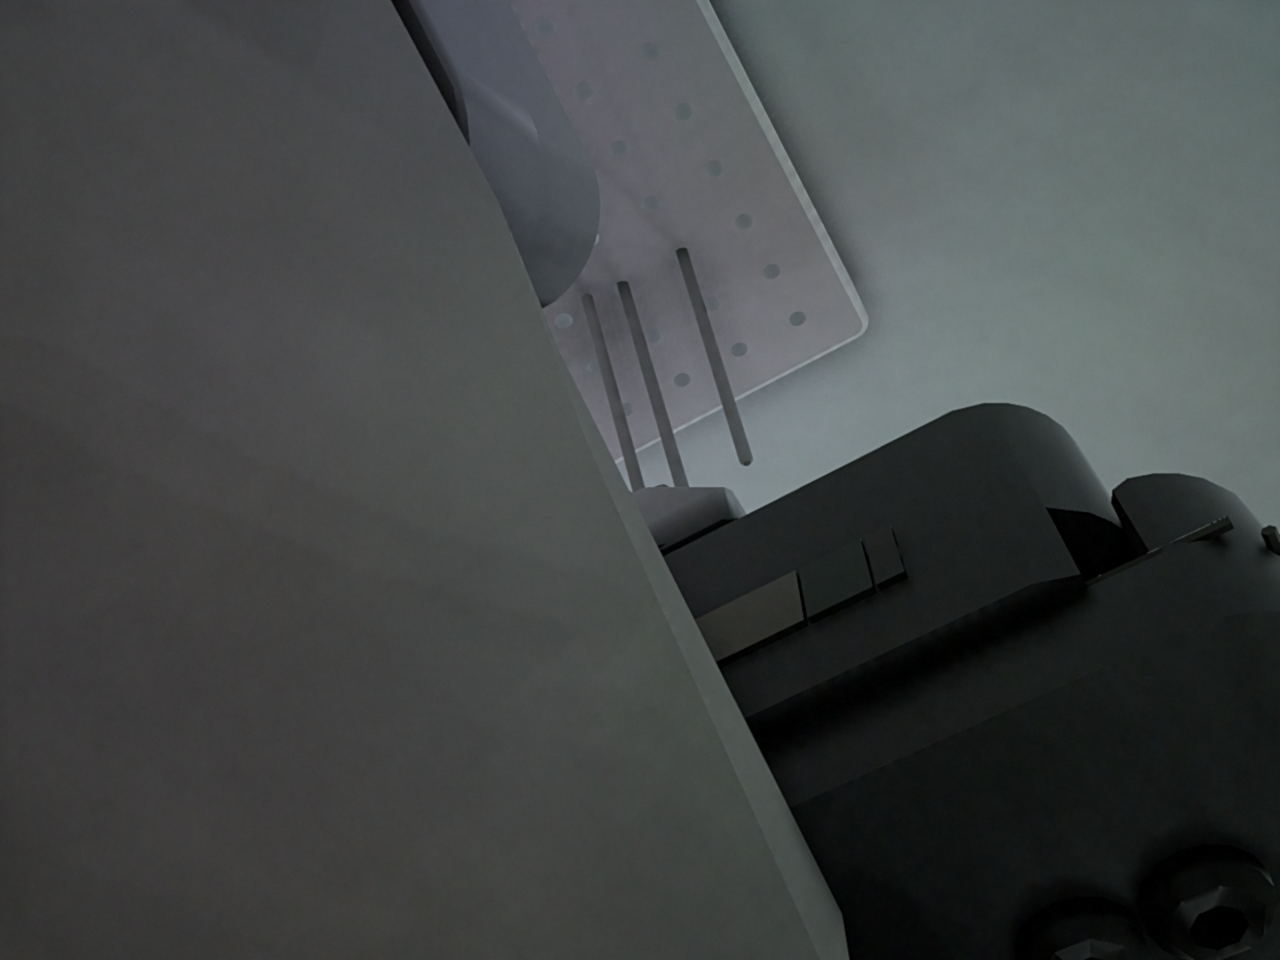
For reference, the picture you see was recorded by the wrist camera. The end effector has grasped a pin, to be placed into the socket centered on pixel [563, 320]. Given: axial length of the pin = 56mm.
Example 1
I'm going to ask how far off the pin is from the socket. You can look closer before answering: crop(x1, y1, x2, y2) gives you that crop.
crop(410, 200, 660, 450)
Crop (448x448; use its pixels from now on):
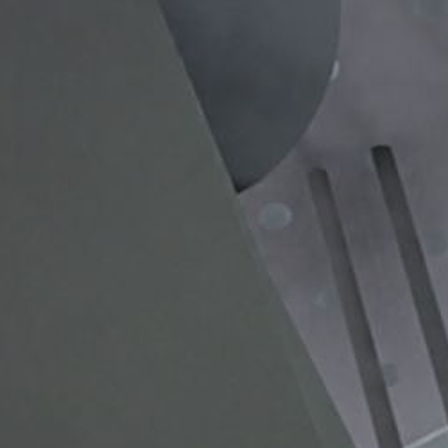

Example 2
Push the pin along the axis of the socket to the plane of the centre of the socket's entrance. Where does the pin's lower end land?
(314, 166)

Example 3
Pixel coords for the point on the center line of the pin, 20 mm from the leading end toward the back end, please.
(361, 339)

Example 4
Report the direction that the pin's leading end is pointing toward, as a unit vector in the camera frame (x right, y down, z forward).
[-0.20, -0.72, 0.67]

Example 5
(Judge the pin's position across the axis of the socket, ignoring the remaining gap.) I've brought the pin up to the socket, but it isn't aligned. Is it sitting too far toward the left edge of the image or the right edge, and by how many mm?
The right edge, 3.9 mm

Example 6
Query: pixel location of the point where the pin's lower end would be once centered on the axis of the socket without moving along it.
(275, 220)

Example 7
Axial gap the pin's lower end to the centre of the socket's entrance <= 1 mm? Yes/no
yes

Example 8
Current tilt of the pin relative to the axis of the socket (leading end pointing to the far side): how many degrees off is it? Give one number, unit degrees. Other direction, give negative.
-6.8

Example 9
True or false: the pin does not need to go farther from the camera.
False

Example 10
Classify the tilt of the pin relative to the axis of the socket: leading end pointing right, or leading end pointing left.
left

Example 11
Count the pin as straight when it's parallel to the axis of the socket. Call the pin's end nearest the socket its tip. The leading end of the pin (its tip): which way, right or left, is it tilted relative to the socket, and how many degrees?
Left, 2.3°

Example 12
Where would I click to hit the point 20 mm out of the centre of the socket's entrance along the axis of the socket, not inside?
(302, 364)

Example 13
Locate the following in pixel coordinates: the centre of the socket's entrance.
(275, 216)

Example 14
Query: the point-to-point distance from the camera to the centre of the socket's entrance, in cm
20.9 cm
